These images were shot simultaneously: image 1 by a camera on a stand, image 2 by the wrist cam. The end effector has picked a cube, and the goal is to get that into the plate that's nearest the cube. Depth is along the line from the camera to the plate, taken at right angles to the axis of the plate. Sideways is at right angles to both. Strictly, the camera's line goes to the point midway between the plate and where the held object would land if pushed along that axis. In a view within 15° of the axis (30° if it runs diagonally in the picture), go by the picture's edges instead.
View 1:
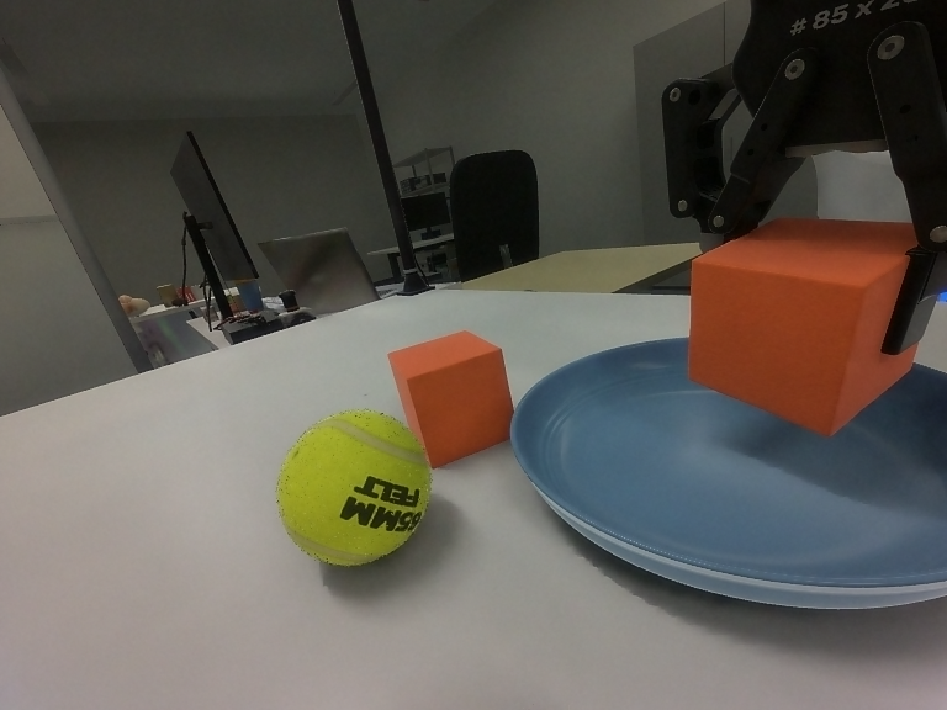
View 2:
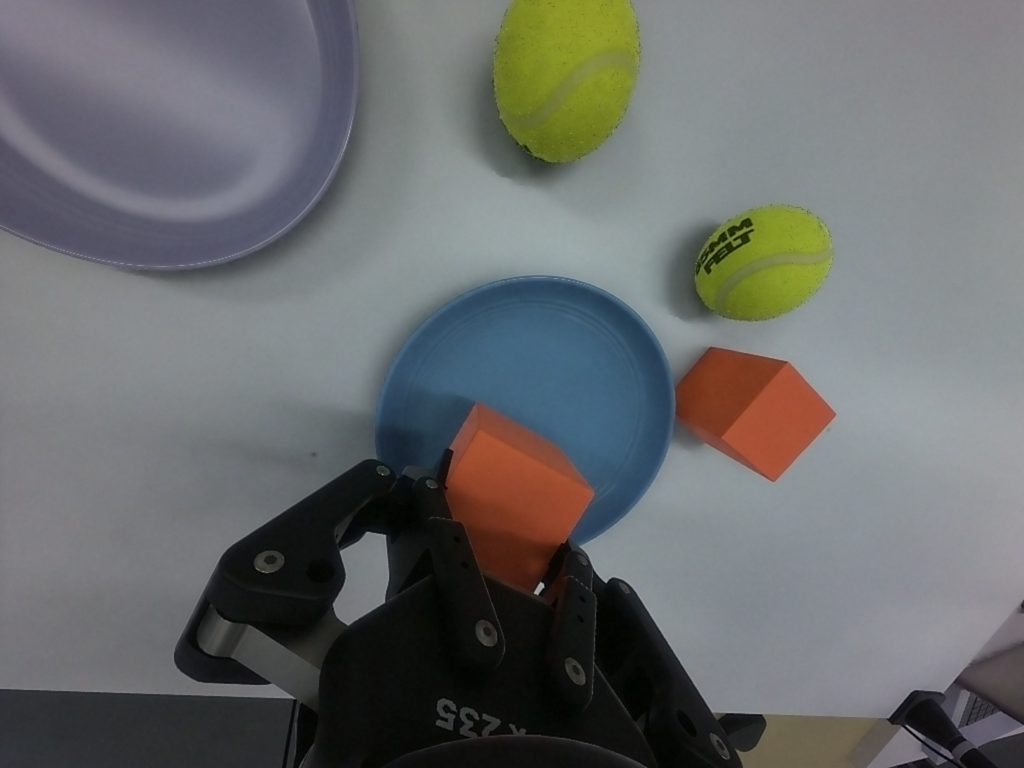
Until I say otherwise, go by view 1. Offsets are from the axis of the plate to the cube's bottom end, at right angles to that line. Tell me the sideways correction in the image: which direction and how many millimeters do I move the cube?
Left, 29.3 mm
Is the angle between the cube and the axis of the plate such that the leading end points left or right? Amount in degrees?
3° left
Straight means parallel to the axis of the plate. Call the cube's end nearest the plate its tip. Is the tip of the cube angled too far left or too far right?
Too far left
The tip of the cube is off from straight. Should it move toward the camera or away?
toward
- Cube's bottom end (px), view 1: [790, 375]
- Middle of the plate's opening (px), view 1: [714, 404]
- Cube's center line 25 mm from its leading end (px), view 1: [798, 327]
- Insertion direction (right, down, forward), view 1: [0.19, 0.93, 0.32]
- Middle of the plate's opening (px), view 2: [536, 436]
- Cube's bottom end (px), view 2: [493, 467]
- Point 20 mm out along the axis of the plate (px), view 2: [545, 451]
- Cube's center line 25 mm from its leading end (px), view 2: [496, 484]
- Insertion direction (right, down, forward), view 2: [-0.17, -0.27, 0.95]
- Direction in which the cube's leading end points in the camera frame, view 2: [-0.12, -0.12, 0.99]
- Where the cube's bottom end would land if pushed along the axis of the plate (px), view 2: [491, 458]
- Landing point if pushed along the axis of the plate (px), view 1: [789, 396]
